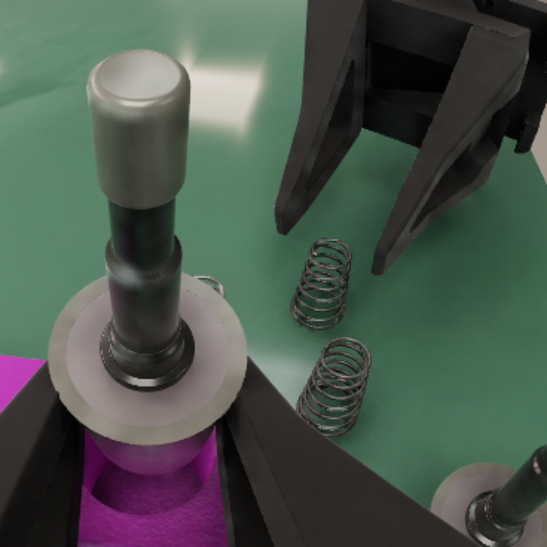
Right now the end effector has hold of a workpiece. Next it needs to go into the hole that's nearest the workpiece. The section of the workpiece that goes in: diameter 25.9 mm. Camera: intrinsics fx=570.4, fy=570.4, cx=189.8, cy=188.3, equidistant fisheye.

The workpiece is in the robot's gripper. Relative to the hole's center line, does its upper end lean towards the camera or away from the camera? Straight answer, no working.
towards
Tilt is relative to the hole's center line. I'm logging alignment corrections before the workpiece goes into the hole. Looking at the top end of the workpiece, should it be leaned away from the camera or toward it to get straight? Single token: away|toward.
away
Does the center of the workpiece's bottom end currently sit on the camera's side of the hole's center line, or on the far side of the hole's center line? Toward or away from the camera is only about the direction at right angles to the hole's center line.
far side
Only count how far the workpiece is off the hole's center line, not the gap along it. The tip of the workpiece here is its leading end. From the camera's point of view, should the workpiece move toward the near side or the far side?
Toward the near side.
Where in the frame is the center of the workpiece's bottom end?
(150, 417)
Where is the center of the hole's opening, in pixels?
(143, 452)
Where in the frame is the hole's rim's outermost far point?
(139, 396)
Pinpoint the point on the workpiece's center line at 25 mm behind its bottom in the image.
(148, 369)
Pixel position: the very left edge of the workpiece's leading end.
(90, 421)
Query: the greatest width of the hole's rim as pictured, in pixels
138
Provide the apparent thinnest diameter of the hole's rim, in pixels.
118
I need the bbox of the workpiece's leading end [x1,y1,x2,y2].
[90, 364, 210, 475]
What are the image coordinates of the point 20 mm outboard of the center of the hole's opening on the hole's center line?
(139, 403)
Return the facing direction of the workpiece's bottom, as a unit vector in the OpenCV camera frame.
[-0.04, 0.67, 0.74]
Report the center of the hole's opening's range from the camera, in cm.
12.6 cm
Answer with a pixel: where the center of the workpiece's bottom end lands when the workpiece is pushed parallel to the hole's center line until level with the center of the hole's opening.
(152, 442)
